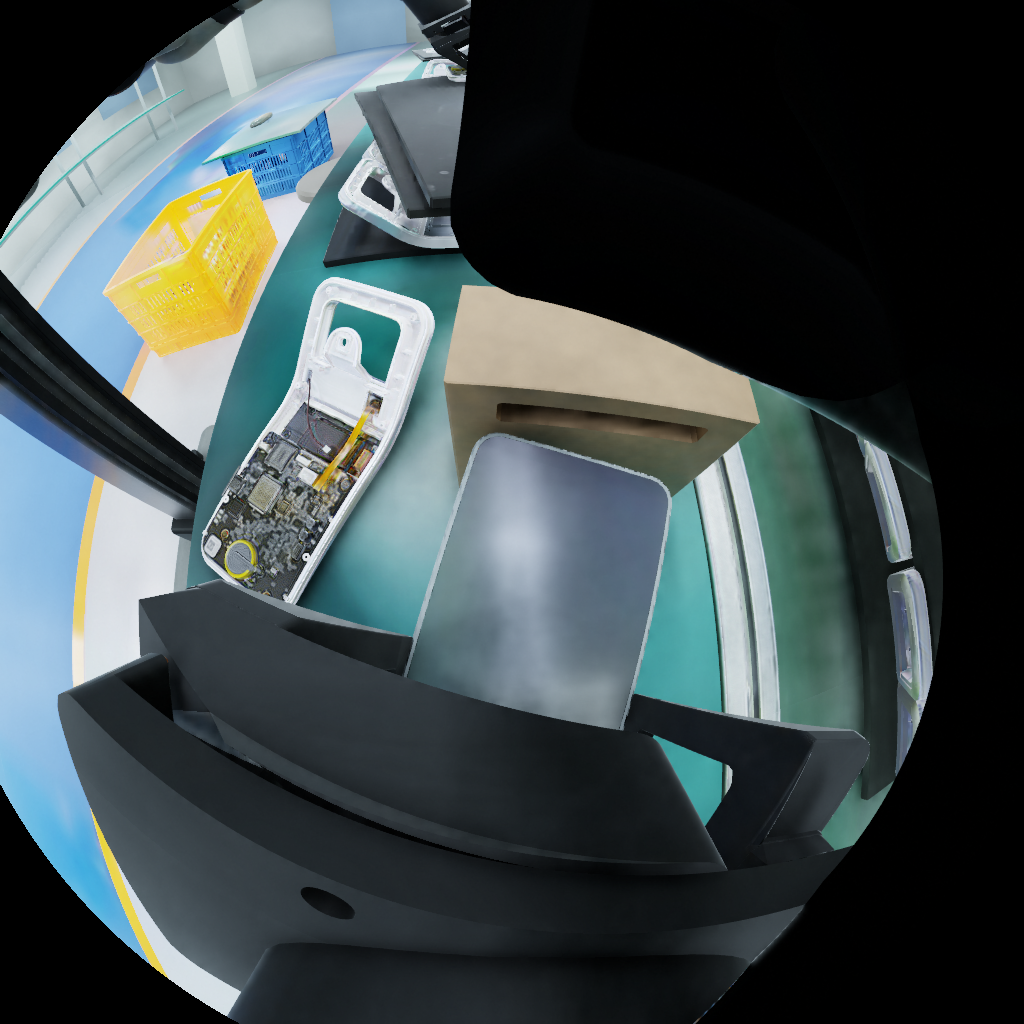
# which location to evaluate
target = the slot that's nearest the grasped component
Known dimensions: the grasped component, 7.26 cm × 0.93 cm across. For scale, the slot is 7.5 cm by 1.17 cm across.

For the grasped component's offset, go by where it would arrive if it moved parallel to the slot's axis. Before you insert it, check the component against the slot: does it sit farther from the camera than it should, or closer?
Farther

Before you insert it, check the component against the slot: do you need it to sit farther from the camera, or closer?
Closer

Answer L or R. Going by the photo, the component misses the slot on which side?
L

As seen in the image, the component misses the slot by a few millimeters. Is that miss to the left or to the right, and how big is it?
To the left, 10.3 mm

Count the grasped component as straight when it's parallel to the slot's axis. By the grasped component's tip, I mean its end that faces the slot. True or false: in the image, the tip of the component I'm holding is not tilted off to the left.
True
